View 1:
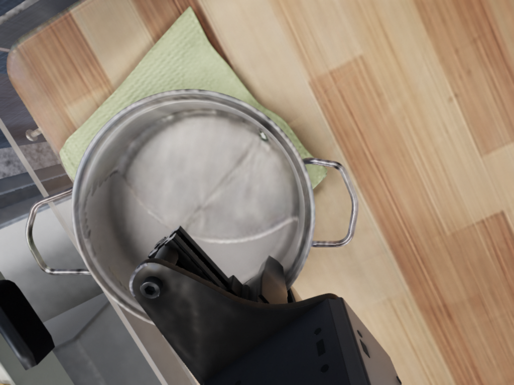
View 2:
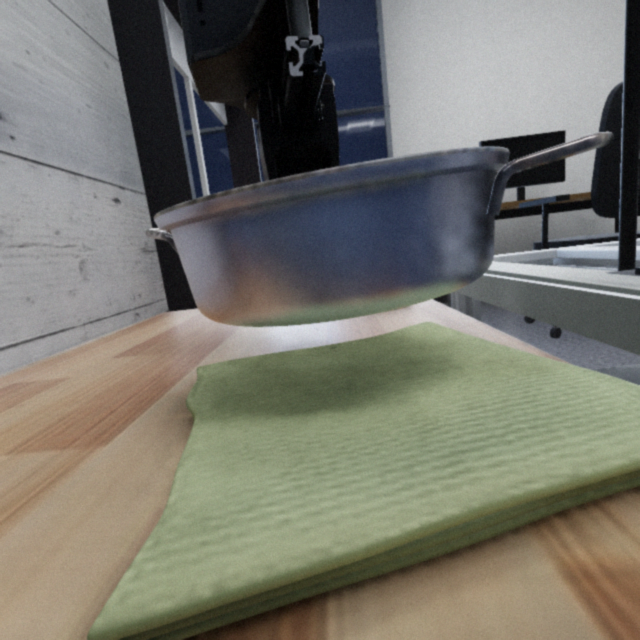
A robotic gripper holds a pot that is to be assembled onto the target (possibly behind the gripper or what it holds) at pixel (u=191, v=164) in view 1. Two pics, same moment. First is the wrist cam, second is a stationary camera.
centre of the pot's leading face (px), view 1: (205, 204)
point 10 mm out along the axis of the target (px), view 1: (186, 167)
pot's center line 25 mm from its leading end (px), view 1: (193, 213)
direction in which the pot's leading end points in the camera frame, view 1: [0.07, -0.12, 0.99]
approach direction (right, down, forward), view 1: [0.09, -0.21, 0.97]
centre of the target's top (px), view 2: (367, 382)
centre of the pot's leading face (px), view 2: (342, 287)
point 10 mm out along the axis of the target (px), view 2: (363, 347)
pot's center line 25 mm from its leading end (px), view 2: (328, 206)
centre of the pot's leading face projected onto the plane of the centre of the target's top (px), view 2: (350, 363)
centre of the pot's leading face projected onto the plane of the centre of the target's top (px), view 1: (215, 192)

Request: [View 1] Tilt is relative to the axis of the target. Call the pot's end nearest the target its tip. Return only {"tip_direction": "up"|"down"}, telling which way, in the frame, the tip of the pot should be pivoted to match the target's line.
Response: {"tip_direction": "up"}

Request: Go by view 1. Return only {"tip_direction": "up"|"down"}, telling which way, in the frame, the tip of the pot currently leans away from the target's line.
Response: {"tip_direction": "down"}

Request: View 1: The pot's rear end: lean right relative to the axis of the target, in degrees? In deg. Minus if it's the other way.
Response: 1.0

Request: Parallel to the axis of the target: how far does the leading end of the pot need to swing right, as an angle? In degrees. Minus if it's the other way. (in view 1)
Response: 1.0

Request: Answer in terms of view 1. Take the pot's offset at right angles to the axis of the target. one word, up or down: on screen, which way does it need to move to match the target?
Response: up
